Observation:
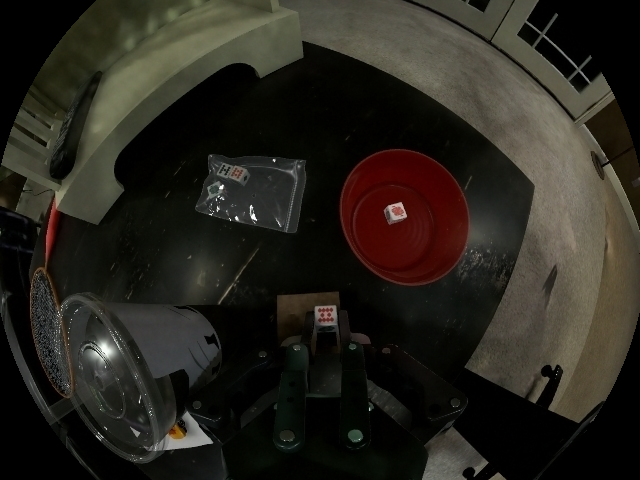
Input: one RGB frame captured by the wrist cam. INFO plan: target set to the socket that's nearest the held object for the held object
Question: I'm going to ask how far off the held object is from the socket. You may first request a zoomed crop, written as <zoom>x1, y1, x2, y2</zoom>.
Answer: <zoom>280, 280, 380, 380</zoom>
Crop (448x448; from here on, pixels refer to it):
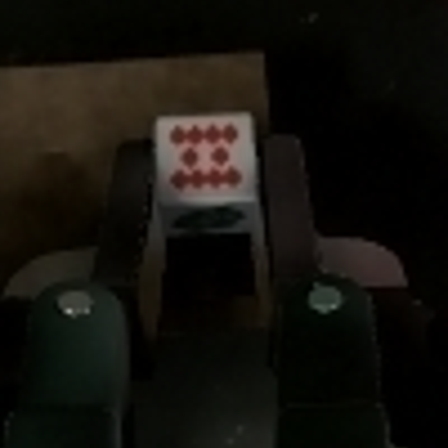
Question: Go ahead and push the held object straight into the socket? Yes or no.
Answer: No. Tilt the held object's tail end 14 deg toward the bottom of the picture, pivoting on its leading end. Shift the held object 0.6 mm left and 9.9 mm toward the bottom of the picture. Then slide it straight in.
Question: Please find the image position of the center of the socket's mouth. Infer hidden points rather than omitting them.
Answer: (204, 250)
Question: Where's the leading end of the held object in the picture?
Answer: (207, 192)
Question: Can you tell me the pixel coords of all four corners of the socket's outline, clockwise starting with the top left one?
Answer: (150, 204), (250, 197), (258, 295), (156, 303)
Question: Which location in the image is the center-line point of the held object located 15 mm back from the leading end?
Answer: (205, 159)
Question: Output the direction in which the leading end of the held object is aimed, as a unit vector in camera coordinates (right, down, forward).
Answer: [0.04, 0.67, 0.74]
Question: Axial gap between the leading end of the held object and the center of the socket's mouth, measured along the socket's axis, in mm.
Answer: Hard to tell when looking along the axis: probably 0 to 14 mm. A side view would help.
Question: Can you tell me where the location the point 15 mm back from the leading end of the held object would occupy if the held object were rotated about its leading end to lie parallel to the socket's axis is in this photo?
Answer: (206, 181)
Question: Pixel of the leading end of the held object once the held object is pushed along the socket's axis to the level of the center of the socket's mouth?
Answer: (207, 195)
